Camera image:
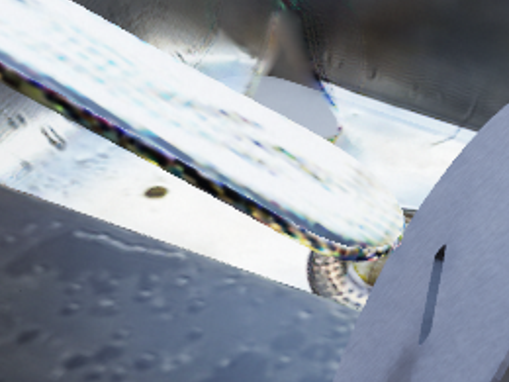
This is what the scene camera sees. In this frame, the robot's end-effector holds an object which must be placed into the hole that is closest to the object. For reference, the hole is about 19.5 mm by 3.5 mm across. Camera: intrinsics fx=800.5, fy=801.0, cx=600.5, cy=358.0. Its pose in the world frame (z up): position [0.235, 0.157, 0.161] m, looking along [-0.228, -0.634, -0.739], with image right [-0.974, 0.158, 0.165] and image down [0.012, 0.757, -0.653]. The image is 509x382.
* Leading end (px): (402, 239)
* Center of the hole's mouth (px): (432, 292)
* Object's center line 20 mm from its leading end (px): (257, 159)
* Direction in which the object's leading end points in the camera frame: [0.80, 0.44, 0.41]
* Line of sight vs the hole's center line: 73.4 degrees
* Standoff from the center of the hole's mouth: 7.8 mm
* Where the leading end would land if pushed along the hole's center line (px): (451, 267)
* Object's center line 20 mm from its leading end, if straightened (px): (257, 158)
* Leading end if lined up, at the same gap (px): (383, 265)
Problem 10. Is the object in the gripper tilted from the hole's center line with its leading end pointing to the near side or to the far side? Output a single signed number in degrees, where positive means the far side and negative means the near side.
-5.1
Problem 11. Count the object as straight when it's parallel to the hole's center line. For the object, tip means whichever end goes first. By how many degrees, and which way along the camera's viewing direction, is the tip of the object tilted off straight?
5.1° toward the camera
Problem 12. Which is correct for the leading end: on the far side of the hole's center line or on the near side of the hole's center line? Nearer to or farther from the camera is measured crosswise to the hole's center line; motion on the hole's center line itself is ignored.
Near side
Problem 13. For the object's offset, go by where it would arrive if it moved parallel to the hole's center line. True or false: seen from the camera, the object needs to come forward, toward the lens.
False
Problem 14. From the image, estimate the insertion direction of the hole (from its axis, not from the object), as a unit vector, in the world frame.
[-0.85, 0.13, -0.51]
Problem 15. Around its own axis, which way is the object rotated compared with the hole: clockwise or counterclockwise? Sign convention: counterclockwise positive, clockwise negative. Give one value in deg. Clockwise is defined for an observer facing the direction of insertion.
-0.8
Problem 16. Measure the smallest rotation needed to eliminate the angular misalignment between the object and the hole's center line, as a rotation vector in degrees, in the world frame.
[-2, -3, 3]
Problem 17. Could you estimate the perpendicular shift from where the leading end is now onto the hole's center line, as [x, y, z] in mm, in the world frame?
[2.6, 0.7, -4.1]
